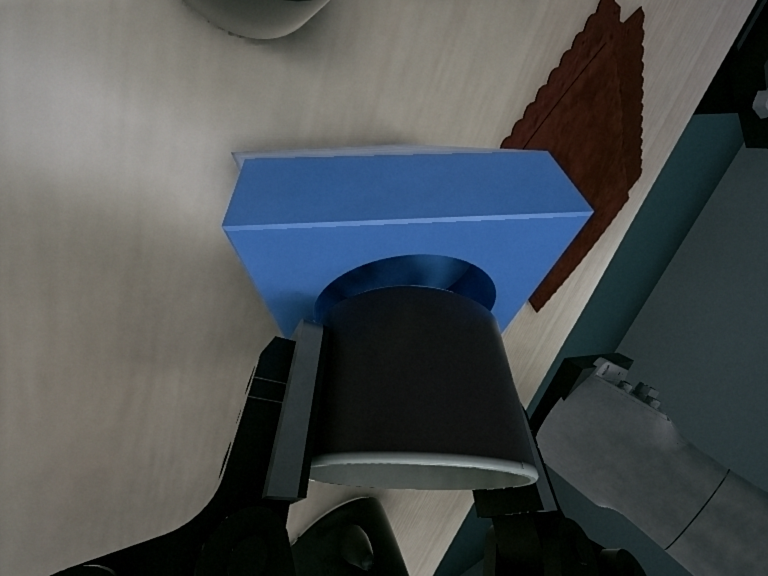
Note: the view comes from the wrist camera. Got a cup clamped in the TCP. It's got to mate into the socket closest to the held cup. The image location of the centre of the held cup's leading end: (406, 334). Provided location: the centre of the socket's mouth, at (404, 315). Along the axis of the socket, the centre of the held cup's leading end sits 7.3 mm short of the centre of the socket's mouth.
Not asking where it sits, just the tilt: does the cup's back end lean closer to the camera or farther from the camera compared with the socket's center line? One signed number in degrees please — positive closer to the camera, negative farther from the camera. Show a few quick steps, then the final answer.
Leading end at (406, 334)
30 mm back along its center line: (407, 434)
If it were straight, that would be at (420, 434)
The difference has a component of 0.9 px closer to the camera
At about 0.65 px/mm, that's 0.9 / 0.65 = 1.4 mm
Its back end leans asin(1.4 / 30) = 3° that way, so its leading end points farther from the camera
Final answer: 3
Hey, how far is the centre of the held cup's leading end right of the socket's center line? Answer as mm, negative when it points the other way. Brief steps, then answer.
Leading end at (406, 334), socket at (404, 315)
Gap along the axis ≈ 7.3 mm
Pushed straight in, it lands at (403, 315)
Its miss has a component of 1.3 px left
Scale that way ≈ 2.91 px/mm
Offset = 1.3 / 2.91 = 0.4 mm
Final answer: -0.4
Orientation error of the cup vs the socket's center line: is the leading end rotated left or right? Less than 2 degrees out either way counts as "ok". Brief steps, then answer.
Leading end at (406, 334)
30 mm back along its center line: (407, 434)
If it were straight, that would be at (420, 434)
The difference has a component of 12.7 px left
At about 3.72 px/mm, that's 12.7 / 3.72 = 3.4 mm
Its back end leans asin(3.4 / 30) = 7° that way, so its leading end points right
Final answer: Right
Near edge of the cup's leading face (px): (398, 281)
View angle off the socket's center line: 60 degrees
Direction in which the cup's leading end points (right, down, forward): [0.03, -0.79, 0.61]
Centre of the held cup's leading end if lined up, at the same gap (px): (407, 334)
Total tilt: 7 degrees
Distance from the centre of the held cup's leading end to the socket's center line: 0.5 mm
